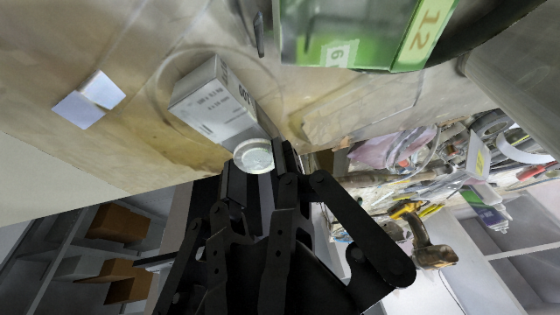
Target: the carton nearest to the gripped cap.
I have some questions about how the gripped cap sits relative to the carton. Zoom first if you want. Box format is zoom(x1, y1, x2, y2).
zoom(190, 50, 320, 180)
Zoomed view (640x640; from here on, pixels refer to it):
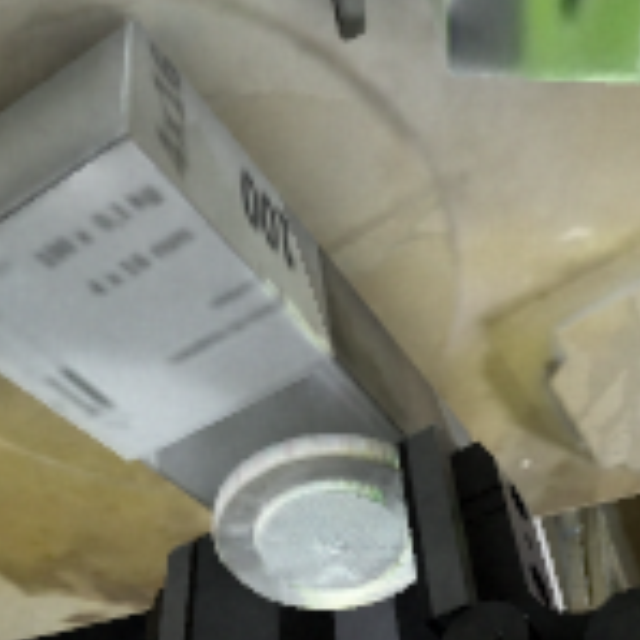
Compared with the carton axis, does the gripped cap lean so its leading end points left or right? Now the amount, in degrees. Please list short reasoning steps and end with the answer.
Leading end at (331, 517)
10 mm back along its center line: (333, 561)
If it were straight, that would be at (335, 564)
The difference has a component of 1.8 px left
At about 6.14 px/mm, that's 1.8 / 6.14 = 0.3 mm
Its rear end leans asin(0.3 / 10) = 2° that way, so its leading end points right
So: right, 2 degrees
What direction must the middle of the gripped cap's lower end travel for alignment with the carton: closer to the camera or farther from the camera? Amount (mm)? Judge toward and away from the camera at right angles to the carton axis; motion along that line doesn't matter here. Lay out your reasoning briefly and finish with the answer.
Leading end at (331, 517), carton at (333, 500)
Gap along the axis ≈ 7.2 mm
Pushed straight on, it lands at (328, 486)
Its miss has a component of 14.3 px closer to the camera
Scale that way ≈ 3.66 px/mm
Offset = 14.3 / 3.66 = 3.9 mm
So: farther, 3.9 mm
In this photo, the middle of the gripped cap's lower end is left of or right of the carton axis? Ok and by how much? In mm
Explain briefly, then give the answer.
Leading end at (331, 517), carton at (333, 500)
Gap along the axis ≈ 7.2 mm
Pushed straight on, it lands at (328, 486)
Its miss has a component of 3.1 px left
Scale that way ≈ 5.66 px/mm
Offset = 3.1 / 5.66 = 0.5 mm
So: left, 0.5 mm
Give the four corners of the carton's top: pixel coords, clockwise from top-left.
(126, 453), (325, 343), (501, 539), (339, 610)
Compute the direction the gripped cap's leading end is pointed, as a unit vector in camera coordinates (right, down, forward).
[-0.12, -0.73, 0.67]
